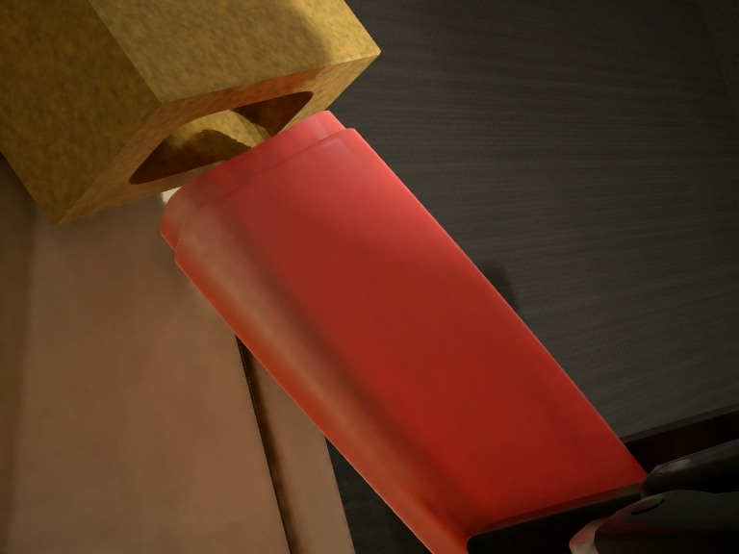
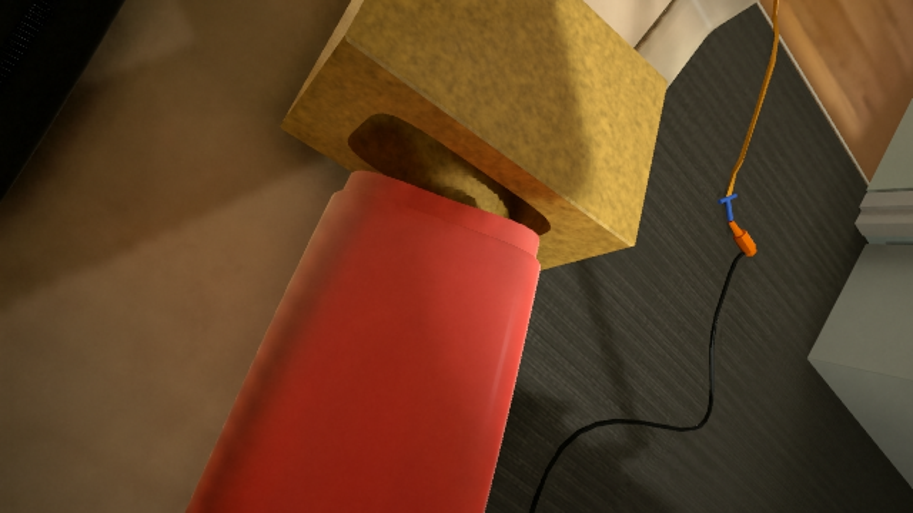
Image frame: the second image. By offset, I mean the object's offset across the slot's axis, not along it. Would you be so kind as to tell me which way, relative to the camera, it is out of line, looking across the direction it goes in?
Away from the camera

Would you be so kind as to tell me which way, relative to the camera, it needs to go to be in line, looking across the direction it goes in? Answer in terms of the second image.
Toward the camera

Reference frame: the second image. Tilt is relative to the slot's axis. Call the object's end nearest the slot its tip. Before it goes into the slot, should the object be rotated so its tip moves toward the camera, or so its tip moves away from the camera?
It should be rotated so its tip moves toward the camera.

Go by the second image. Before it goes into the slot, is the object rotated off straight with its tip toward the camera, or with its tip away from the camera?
It's rotated with its tip away from the camera.

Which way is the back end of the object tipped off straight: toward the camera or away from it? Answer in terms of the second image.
The back end is tipped toward the camera.

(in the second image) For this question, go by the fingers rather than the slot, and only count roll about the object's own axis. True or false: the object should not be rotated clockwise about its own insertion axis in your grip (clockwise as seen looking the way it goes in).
False

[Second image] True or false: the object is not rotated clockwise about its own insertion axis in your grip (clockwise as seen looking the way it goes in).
True

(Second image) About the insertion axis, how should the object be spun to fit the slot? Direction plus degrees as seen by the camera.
CW 25°

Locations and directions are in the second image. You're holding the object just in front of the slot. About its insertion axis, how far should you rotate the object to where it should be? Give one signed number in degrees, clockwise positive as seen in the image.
+25°
